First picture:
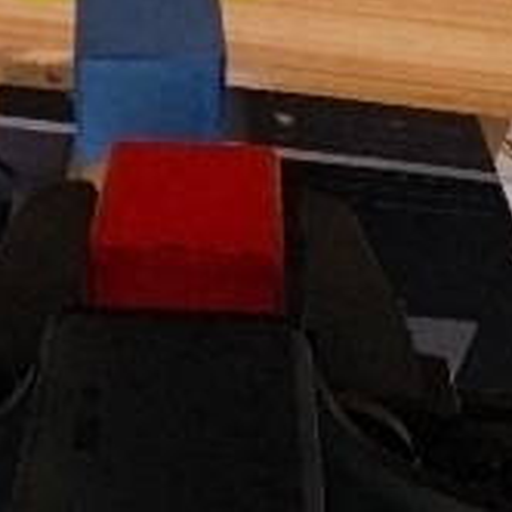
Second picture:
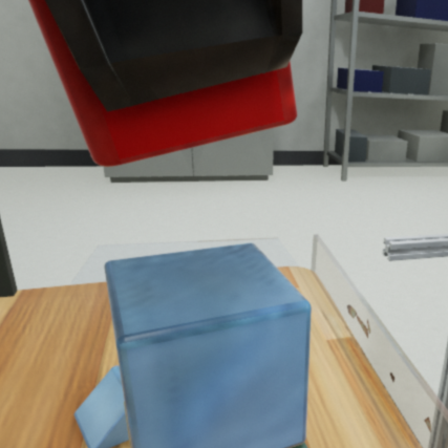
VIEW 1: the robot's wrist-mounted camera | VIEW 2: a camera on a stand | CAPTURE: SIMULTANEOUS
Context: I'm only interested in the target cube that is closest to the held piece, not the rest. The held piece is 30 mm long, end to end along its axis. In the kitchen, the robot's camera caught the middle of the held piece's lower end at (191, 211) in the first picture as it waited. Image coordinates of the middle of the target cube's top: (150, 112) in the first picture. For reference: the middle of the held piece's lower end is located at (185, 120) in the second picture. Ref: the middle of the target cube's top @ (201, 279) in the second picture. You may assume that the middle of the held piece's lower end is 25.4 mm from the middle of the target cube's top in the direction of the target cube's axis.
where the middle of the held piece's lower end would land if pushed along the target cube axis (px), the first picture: (185, 113)
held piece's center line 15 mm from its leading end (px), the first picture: (188, 263)
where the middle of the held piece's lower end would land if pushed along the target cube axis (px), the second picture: (195, 264)
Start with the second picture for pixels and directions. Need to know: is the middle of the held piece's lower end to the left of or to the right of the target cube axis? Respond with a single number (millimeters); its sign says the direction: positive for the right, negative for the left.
-0.9
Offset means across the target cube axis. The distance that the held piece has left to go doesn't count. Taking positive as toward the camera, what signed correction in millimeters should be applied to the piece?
+6.6 mm
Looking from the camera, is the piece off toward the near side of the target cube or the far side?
Far side
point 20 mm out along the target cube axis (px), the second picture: (194, 162)
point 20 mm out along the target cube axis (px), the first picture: (153, 188)
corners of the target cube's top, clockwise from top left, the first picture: (71, 56), (228, 53), (224, 165), (77, 168)
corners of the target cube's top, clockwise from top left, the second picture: (102, 258), (255, 239), (314, 303), (114, 343)
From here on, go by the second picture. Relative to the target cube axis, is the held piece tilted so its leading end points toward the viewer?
no
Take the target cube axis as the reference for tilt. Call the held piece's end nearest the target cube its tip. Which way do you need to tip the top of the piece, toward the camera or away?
away
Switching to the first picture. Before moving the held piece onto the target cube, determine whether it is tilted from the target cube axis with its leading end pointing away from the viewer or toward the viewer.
away
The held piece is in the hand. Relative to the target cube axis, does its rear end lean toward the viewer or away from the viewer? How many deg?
13° toward
